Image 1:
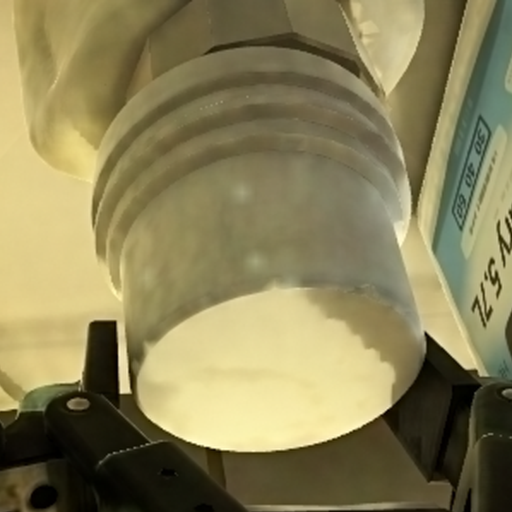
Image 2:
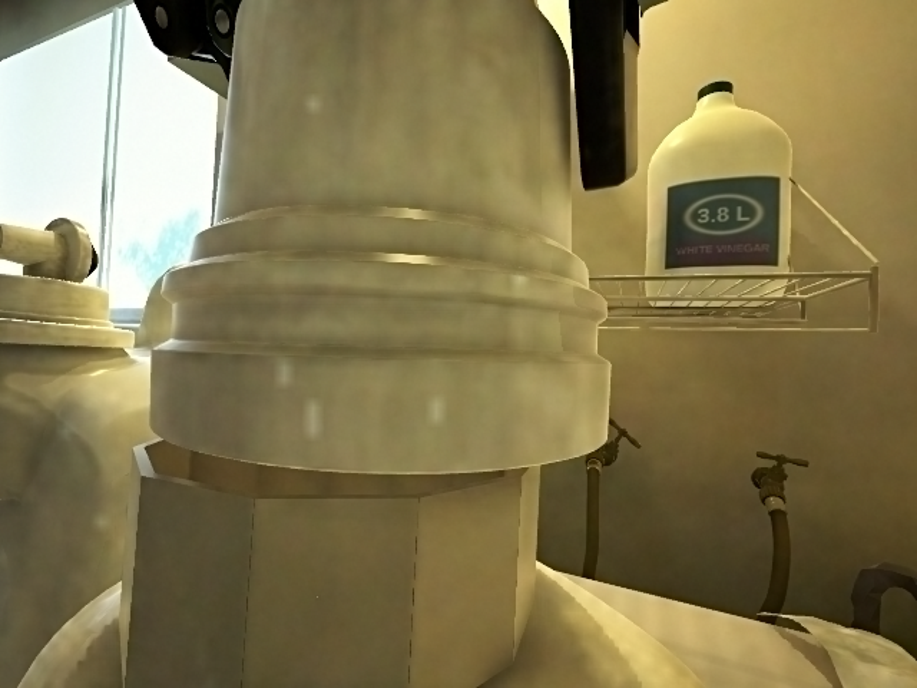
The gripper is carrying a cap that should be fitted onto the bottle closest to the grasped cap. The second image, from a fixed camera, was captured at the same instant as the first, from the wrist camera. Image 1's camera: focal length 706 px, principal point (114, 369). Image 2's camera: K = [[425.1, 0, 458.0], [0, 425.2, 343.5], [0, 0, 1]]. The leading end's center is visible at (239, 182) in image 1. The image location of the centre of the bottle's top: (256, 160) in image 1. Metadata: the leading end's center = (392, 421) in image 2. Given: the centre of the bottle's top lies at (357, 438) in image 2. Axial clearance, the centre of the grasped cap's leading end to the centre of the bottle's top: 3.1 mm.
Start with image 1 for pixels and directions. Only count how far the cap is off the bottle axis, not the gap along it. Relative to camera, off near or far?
Far
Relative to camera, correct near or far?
Near
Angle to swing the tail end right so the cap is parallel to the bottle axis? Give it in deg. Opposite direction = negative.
1
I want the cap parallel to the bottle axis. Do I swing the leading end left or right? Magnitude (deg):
left, 1°
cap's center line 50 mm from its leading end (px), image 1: (265, 333)
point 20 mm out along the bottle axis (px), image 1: (268, 213)
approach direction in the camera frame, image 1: [-0.02, -0.80, 0.60]
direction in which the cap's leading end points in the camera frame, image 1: [-0.01, -0.80, 0.60]
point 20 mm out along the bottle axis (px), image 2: (363, 327)
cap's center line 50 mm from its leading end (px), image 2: (407, 154)
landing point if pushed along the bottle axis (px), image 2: (391, 438)
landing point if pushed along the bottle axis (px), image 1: (238, 174)
